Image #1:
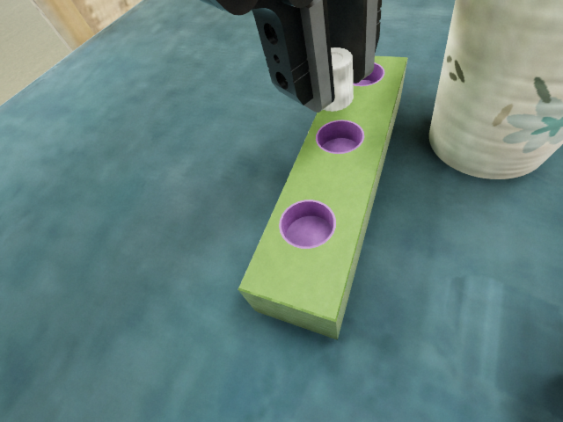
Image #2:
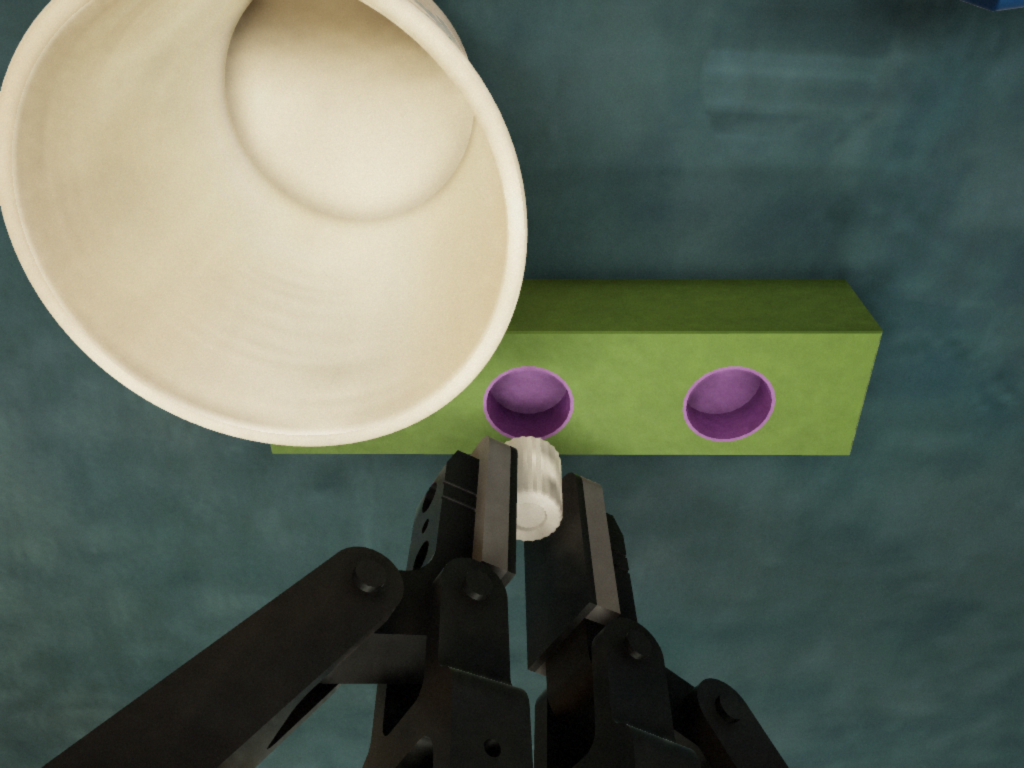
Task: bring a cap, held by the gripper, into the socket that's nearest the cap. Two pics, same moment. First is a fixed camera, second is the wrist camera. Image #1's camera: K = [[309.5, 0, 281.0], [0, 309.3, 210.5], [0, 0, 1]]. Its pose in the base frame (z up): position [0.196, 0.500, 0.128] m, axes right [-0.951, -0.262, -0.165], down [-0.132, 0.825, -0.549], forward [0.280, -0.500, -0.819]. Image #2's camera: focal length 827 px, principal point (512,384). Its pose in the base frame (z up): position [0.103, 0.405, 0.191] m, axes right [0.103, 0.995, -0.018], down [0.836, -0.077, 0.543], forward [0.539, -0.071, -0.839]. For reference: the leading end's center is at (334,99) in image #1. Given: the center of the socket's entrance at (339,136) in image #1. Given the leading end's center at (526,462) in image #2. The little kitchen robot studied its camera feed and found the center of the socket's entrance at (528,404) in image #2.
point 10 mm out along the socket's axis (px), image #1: (339,118)
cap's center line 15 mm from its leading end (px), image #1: (332,65)
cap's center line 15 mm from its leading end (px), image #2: (527,507)
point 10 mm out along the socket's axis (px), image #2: (528,429)
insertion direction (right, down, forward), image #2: [0.02, -0.54, 0.84]
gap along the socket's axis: 19 mm
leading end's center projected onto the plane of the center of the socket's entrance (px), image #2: (527,412)
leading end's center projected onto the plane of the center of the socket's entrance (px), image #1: (335,135)

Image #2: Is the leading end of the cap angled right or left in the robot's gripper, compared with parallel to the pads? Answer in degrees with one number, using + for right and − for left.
+1

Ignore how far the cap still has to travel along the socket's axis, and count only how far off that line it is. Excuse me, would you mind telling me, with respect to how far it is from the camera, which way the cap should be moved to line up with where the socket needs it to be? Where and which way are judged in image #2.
Nearer the camera

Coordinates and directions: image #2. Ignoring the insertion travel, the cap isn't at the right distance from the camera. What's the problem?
It's too far from the camera.

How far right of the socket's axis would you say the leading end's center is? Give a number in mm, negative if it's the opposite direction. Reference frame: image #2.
0

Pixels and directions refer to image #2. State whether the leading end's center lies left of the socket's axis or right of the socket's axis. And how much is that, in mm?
0 mm
